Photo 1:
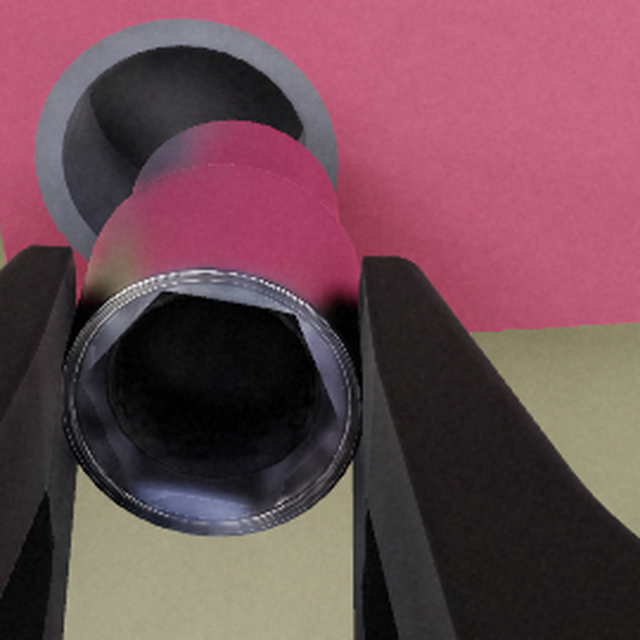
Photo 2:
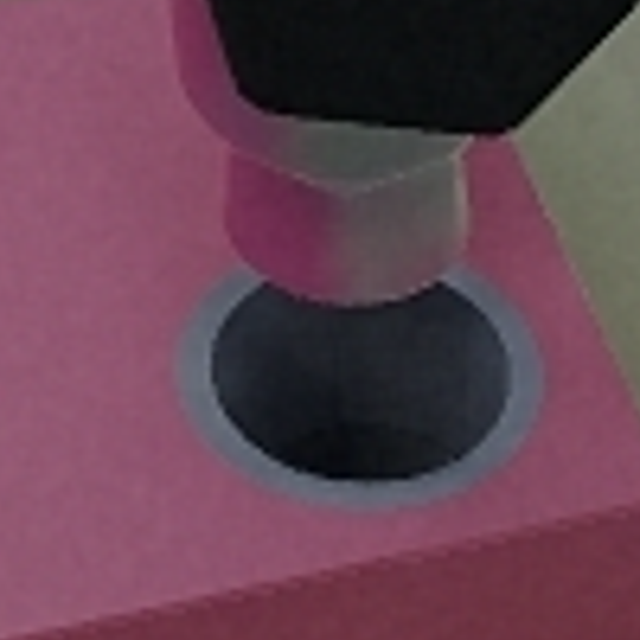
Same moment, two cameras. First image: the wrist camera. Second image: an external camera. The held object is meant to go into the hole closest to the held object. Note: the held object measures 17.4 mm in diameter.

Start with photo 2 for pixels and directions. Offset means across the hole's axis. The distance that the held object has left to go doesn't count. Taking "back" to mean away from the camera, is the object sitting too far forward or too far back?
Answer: too far back
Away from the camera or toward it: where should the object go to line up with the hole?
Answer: Toward it
